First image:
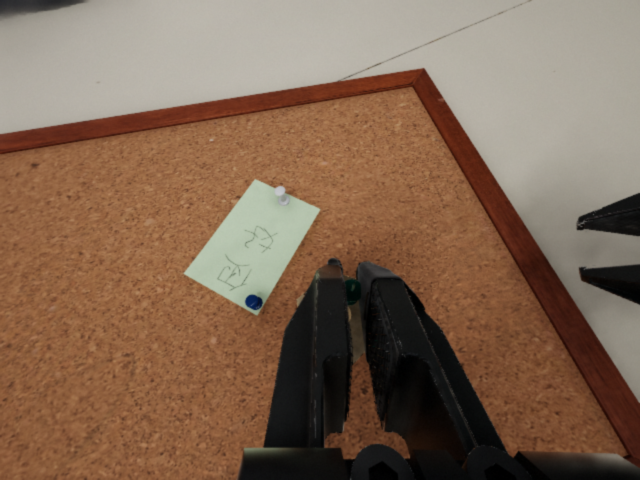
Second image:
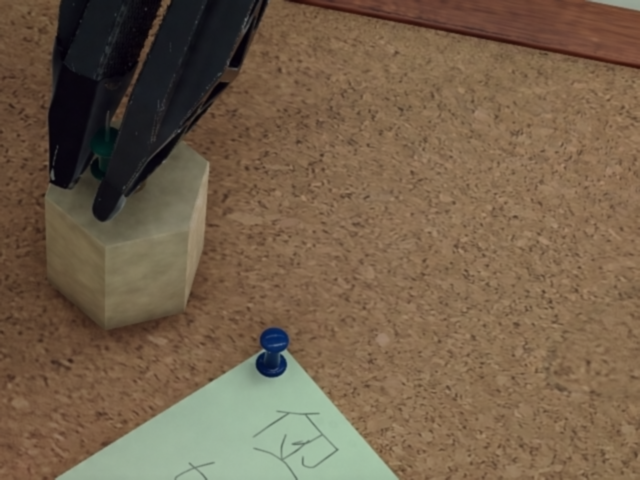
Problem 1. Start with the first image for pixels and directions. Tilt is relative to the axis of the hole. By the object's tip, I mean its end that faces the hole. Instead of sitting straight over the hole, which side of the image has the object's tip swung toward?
Right

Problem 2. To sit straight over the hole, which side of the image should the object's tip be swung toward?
Left

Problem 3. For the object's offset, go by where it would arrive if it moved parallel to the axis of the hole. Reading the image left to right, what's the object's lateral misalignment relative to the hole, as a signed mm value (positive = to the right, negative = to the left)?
+2.9 mm

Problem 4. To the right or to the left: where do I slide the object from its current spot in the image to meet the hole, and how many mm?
To the left, 2.9 mm

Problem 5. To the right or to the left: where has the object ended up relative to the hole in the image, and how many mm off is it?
To the right, 2.9 mm

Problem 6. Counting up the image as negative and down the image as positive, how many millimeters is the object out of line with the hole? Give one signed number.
-5.7 mm

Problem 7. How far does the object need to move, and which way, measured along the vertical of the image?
5.7 mm toward the bottom

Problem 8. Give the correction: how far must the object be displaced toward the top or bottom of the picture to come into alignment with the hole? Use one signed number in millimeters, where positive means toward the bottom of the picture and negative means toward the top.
+5.7 mm
